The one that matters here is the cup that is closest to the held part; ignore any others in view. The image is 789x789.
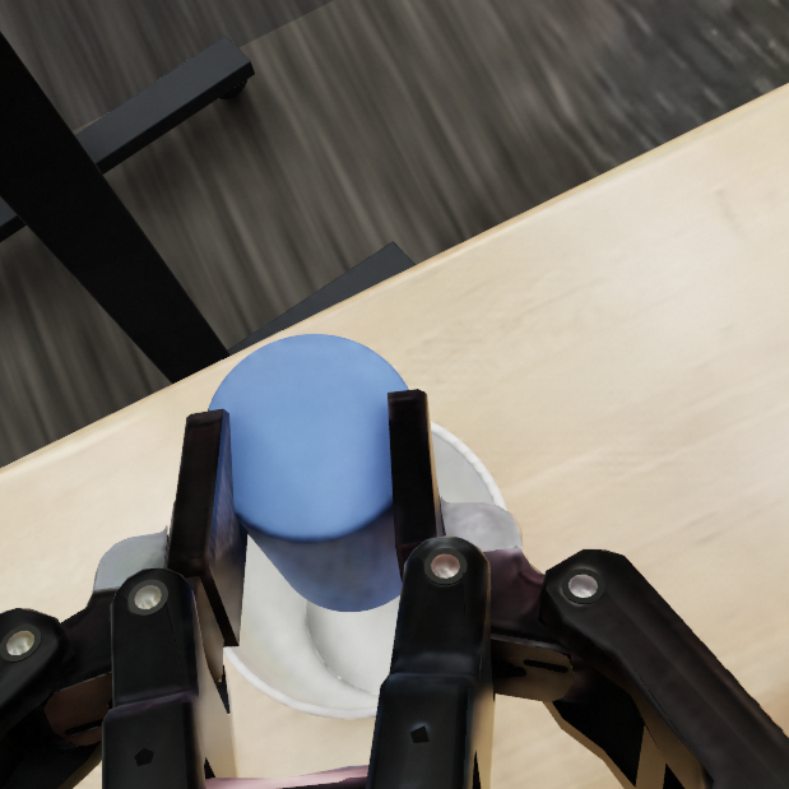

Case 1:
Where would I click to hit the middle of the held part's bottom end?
(351, 534)
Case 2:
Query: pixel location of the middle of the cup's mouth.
(352, 556)
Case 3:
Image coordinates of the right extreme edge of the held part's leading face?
(431, 533)
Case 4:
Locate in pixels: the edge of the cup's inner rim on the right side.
(505, 552)
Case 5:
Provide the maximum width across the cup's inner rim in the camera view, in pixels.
304 px
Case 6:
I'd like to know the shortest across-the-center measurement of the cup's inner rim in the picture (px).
290 px
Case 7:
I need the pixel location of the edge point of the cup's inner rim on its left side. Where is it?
(205, 561)
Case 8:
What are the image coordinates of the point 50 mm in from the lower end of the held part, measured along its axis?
(326, 476)
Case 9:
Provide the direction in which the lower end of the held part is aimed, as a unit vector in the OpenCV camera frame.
[0.09, 0.24, 0.97]
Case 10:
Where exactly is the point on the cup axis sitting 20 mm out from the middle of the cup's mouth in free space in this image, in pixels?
(339, 540)
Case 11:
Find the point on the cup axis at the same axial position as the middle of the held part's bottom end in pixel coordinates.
(347, 551)
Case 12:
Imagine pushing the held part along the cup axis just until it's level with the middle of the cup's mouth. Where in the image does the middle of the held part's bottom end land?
(356, 540)
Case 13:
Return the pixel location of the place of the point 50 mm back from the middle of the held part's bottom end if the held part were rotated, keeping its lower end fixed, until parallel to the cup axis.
(312, 481)
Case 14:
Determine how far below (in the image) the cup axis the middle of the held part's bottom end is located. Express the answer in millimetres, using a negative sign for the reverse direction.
-4.1
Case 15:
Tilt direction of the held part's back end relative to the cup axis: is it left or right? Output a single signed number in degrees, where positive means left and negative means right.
-3
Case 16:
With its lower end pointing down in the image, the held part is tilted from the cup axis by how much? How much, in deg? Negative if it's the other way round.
1
